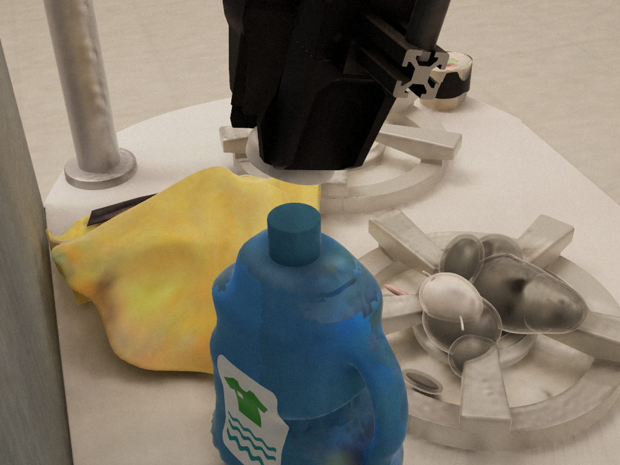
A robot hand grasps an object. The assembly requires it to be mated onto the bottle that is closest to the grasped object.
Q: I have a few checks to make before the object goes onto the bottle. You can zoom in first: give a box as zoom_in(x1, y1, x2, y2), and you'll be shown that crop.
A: zoom_in(220, 100, 400, 280)
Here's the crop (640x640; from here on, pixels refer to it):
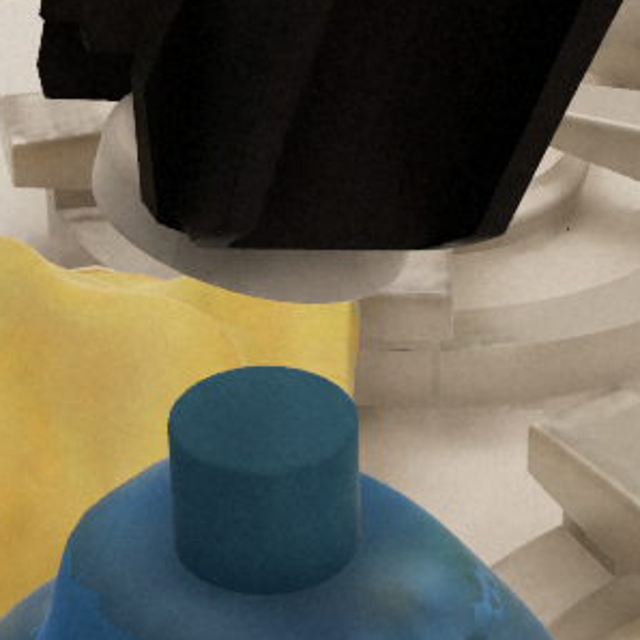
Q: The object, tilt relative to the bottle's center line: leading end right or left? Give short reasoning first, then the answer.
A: Leading end at (248, 221)
10 mm back along its center line: (281, 105)
If it were straight, that would be at (244, 104)
The difference has a component of 37.8 px right
At about 13.41 px/mm, that's 37.8 / 13.41 = 2.8 mm
Its top leans asin(2.8 / 10) = 16° that way, so its leading end points left
Answer: Left
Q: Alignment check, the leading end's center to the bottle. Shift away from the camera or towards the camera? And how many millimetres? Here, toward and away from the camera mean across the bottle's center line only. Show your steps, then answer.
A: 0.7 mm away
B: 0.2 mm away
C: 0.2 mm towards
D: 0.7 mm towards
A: Leading end at (248, 221), bottle at (263, 415)
Gap along the axis ≈ 18.4 mm
Pushed straight on, it lands at (257, 420)
Its miss has a component of 5.2 px towards the camera
Scale that way ≈ 7.02 px/mm
Offset = 5.2 / 7.02 = 0.7 mm
Answer: A
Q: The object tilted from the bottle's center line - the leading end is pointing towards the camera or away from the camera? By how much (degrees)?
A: Towards, 3 degrees
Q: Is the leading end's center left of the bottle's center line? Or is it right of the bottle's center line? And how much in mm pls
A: Left, 0.5 mm
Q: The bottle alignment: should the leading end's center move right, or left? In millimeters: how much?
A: Right, 0.5 mm
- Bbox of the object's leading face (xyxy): [89, 141, 404, 307]
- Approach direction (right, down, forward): [0.02, 0.82, 0.58]
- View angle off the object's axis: 64 degrees
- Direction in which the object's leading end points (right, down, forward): [-0.26, 0.82, 0.51]
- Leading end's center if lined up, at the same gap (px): (255, 216)
